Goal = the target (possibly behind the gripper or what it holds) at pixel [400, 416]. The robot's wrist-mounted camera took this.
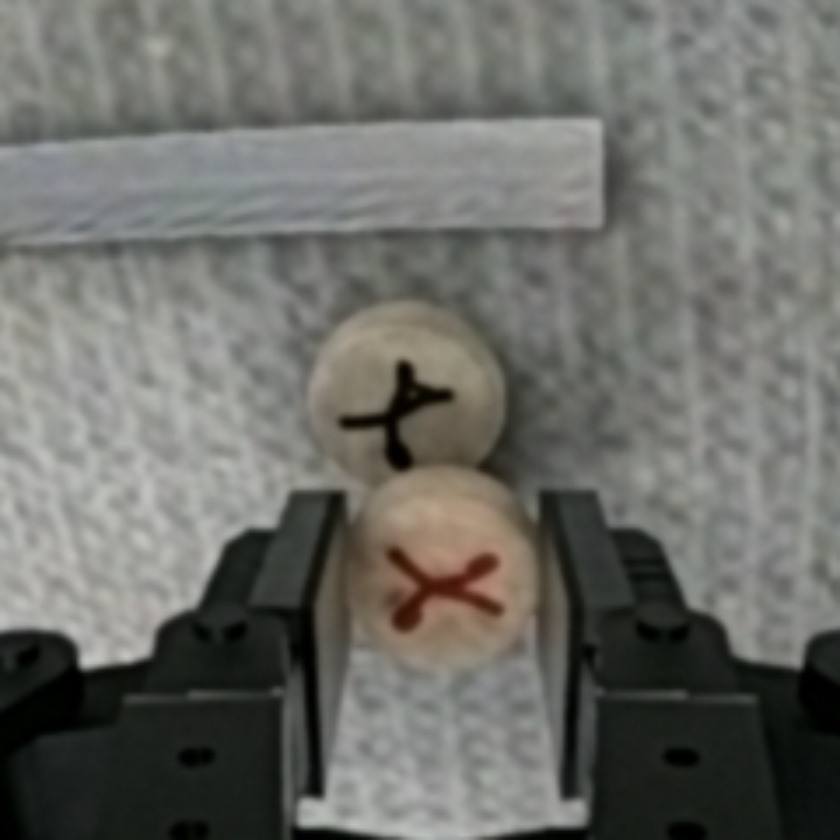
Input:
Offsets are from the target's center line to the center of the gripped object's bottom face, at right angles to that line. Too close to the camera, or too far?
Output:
Too far.
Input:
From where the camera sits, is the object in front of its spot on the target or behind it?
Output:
behind
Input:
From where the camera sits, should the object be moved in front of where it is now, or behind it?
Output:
in front
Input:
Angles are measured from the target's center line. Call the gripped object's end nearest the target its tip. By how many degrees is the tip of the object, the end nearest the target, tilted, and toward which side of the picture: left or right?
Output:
5.0° to the left
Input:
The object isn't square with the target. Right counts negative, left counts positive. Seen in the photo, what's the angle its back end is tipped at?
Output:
-5.0°
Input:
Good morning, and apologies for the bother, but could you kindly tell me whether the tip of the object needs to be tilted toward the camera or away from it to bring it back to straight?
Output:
Toward
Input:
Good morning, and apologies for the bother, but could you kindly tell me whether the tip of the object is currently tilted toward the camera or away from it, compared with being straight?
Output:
Away
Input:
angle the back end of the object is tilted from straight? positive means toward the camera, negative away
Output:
+6.3°
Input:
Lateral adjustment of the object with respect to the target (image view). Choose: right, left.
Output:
Left
